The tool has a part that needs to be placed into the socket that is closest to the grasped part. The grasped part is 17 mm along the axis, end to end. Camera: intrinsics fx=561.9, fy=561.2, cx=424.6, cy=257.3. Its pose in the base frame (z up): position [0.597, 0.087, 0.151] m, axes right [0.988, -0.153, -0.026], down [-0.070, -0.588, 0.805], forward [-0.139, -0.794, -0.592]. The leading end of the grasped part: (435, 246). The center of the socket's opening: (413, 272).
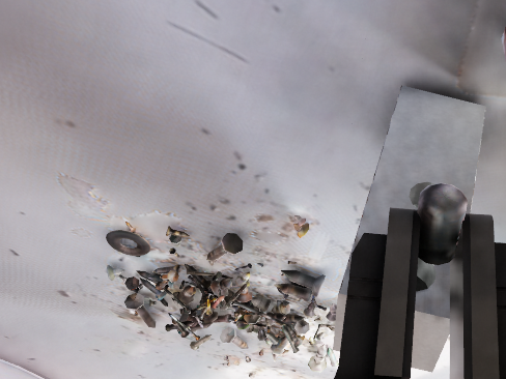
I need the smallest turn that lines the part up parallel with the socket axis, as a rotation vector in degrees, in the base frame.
[0, 0, -5]

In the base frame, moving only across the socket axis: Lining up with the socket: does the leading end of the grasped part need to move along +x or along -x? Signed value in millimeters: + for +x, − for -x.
-1.4

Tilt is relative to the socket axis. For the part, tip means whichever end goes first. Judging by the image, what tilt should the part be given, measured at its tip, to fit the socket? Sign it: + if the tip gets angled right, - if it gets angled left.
-5°

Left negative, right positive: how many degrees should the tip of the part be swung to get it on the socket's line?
-5°

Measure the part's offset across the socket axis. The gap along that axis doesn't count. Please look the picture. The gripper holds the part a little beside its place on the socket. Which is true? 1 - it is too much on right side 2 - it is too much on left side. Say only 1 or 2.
1

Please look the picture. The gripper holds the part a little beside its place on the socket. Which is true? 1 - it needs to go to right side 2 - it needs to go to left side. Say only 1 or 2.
2

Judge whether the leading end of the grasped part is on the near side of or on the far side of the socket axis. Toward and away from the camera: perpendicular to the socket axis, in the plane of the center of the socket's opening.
near side

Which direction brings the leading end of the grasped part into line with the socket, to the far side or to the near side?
far side

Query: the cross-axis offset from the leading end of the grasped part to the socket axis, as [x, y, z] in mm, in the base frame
[-1.4, 0.5, -9.9]

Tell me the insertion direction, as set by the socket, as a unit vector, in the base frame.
[-0.32, -0.95, 0.00]
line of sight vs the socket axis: 36°
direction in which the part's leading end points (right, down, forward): [-0.08, 0.58, 0.81]

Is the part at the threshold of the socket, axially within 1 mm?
no
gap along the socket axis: 25.1 mm
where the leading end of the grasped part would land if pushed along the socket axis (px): (417, 303)
